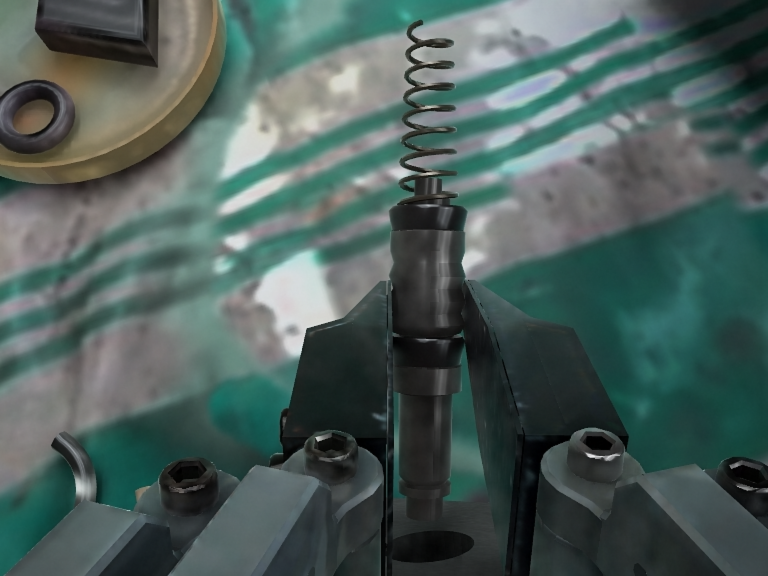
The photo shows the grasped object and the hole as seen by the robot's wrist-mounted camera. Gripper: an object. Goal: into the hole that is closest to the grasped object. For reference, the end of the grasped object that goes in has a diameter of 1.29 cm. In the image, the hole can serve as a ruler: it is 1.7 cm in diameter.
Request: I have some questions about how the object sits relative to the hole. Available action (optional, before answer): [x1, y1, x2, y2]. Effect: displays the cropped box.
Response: [200, 186, 590, 576]
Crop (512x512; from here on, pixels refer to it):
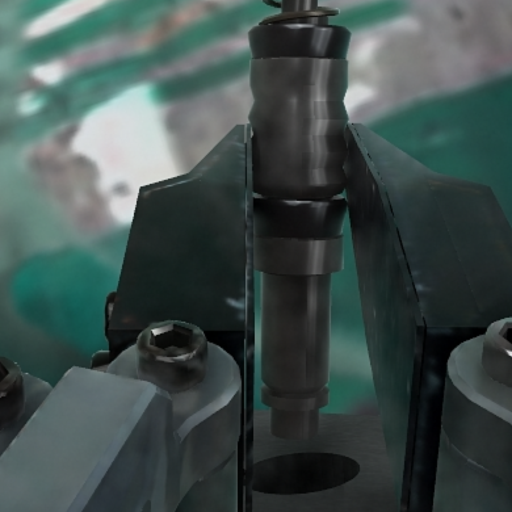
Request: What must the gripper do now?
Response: Swing the object's tail end 7° left and 2° farther from the camera, pivoting on its leading end. Move the object 1.7 mm farther from the camera. Then guide it straight in.
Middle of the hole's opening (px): (299, 472)
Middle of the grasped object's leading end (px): (294, 431)
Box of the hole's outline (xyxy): [239, 452, 360, 494]
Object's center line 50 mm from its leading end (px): (298, 71)
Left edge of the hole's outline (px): (239, 477)
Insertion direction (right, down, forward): [0.10, 0.99, -0.02]
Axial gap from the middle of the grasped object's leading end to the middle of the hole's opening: 6.2 mm
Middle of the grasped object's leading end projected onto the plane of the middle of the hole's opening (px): (298, 476)
